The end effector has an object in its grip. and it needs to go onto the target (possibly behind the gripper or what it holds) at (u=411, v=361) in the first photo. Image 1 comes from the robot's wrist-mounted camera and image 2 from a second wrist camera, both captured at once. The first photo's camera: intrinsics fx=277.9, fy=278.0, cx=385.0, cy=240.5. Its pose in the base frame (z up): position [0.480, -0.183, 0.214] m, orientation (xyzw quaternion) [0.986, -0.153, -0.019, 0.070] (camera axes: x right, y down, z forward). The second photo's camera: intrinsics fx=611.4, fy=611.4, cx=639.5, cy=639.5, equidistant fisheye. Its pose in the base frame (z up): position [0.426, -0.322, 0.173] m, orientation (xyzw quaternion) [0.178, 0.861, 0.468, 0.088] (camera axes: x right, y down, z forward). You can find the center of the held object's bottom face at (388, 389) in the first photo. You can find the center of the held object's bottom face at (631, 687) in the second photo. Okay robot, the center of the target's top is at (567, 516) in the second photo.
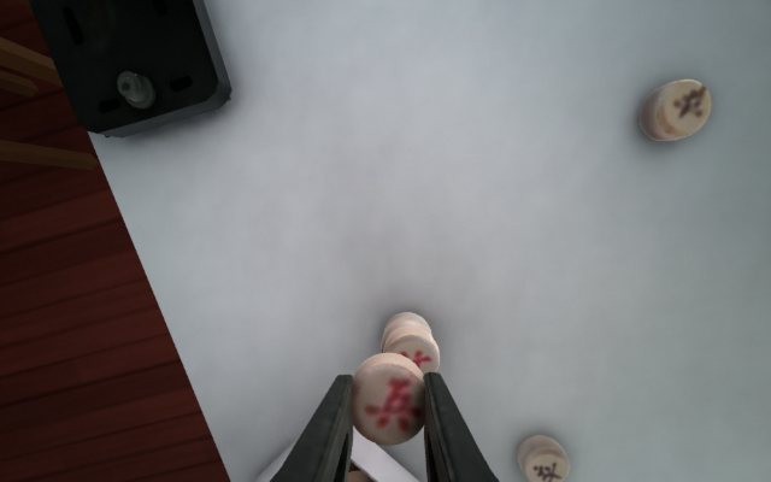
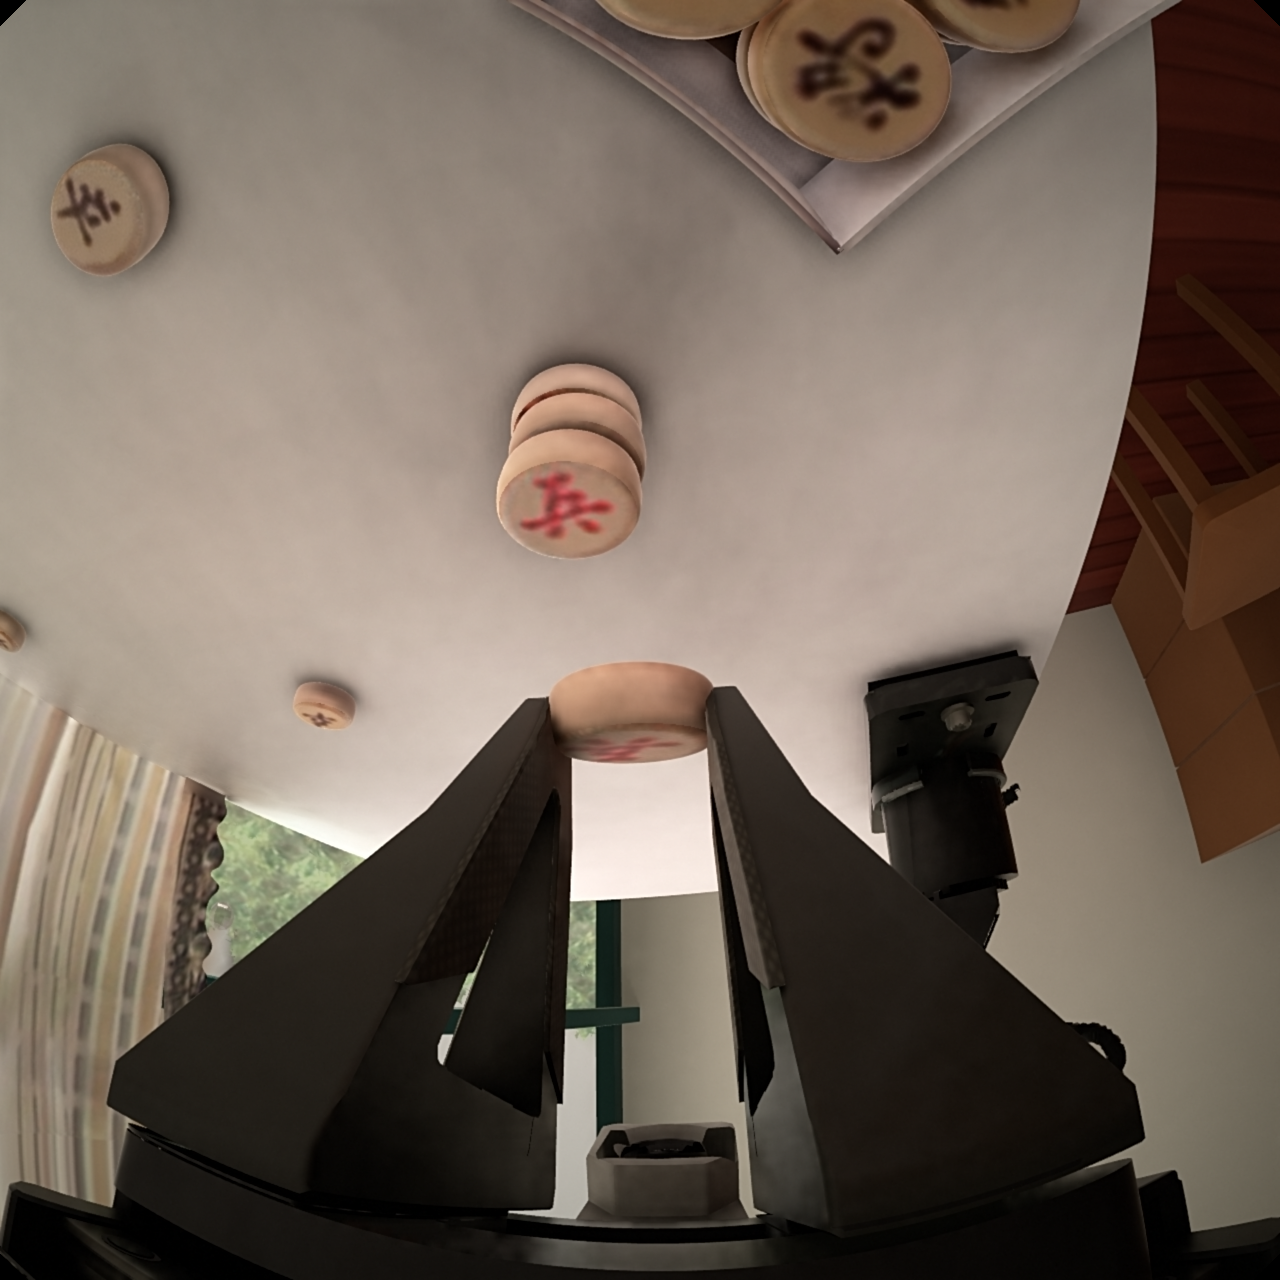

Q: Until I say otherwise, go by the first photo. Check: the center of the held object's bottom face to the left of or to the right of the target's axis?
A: Left

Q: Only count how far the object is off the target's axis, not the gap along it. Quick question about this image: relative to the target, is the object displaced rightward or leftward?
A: It's displaced leftward.

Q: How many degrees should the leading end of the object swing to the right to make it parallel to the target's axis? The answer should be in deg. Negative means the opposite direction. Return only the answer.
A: 0

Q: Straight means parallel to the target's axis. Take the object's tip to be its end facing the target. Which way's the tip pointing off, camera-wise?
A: Away from the camera.

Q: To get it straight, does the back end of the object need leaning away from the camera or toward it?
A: Away from the camera

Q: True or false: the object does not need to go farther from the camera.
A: False

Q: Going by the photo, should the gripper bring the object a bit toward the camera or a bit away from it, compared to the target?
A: A bit away from the camera, 9 mm.

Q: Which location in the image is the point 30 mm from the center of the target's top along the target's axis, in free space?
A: (418, 410)

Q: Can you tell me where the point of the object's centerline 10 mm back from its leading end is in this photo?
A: (388, 405)

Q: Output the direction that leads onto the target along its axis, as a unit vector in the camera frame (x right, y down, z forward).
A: [0.02, -0.14, 0.99]

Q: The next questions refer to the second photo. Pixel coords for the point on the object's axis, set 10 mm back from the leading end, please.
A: (634, 748)

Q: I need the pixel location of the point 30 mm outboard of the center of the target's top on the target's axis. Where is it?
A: (556, 660)

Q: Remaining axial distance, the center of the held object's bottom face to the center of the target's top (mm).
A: 31 mm

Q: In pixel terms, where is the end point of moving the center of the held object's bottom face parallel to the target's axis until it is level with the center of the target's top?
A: (630, 543)

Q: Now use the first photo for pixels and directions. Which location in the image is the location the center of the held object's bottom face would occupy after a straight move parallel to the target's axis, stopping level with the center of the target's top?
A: (388, 344)

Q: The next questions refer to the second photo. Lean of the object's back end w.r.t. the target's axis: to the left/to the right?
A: Right

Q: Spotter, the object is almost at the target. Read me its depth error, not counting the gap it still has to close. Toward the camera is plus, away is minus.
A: -7 mm

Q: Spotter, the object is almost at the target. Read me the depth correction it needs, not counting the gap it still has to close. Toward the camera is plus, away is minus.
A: +7 mm
